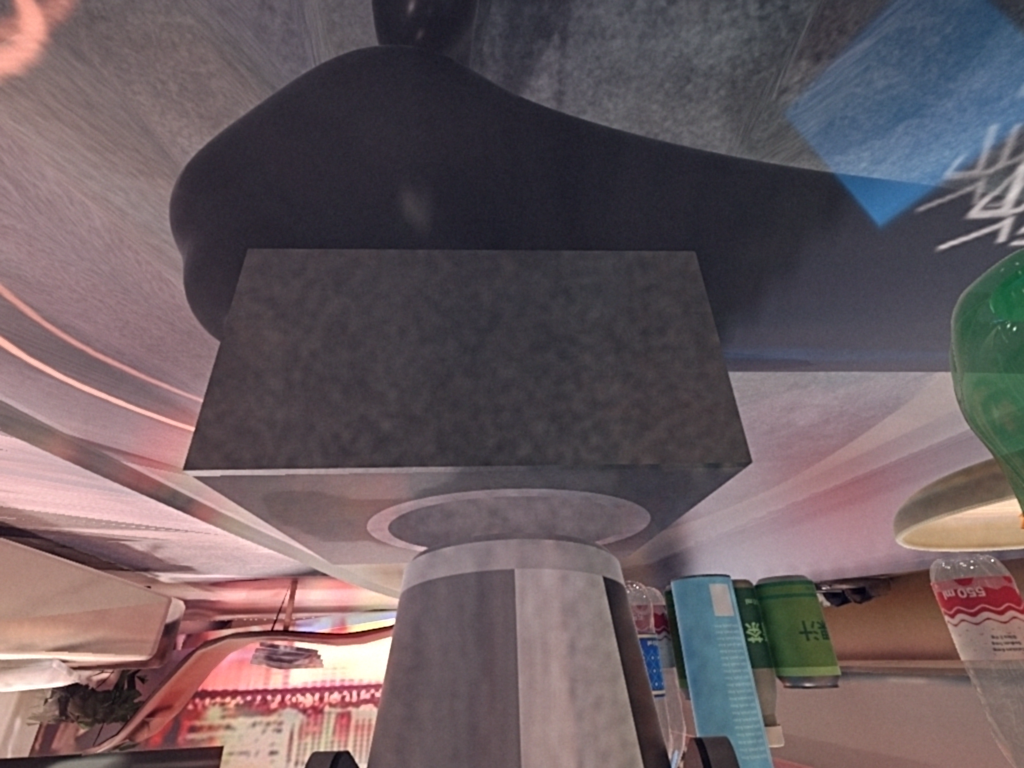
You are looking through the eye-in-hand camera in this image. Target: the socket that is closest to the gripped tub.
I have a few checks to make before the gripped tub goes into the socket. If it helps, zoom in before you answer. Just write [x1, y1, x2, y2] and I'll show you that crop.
[270, 308, 730, 768]
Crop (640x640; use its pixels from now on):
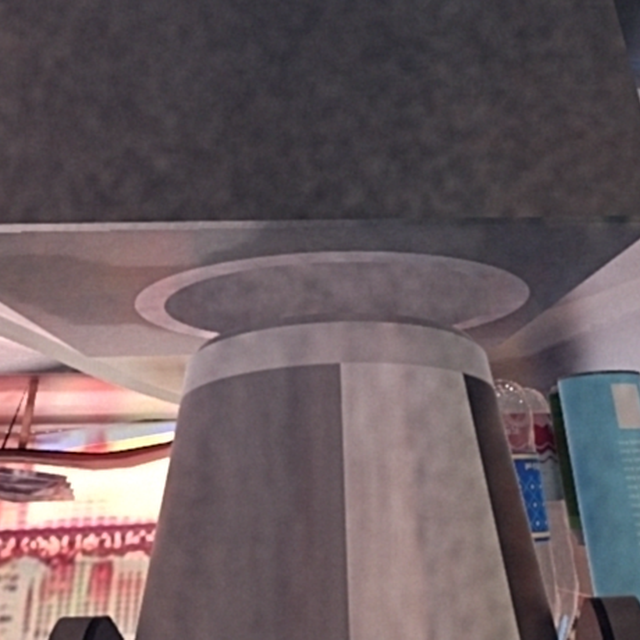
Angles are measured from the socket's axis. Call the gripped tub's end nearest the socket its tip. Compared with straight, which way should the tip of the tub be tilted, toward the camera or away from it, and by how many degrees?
Toward the camera, 6°
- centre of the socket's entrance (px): (333, 309)
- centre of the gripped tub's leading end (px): (336, 358)
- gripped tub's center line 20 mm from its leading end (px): (340, 486)
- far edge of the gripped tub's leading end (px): (337, 392)
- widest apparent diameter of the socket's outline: 336 px
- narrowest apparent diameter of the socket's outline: 78 px
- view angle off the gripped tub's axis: 75°
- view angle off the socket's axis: 77°
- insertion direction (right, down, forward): [-0.03, -0.88, 0.48]
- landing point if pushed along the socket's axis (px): (335, 310)
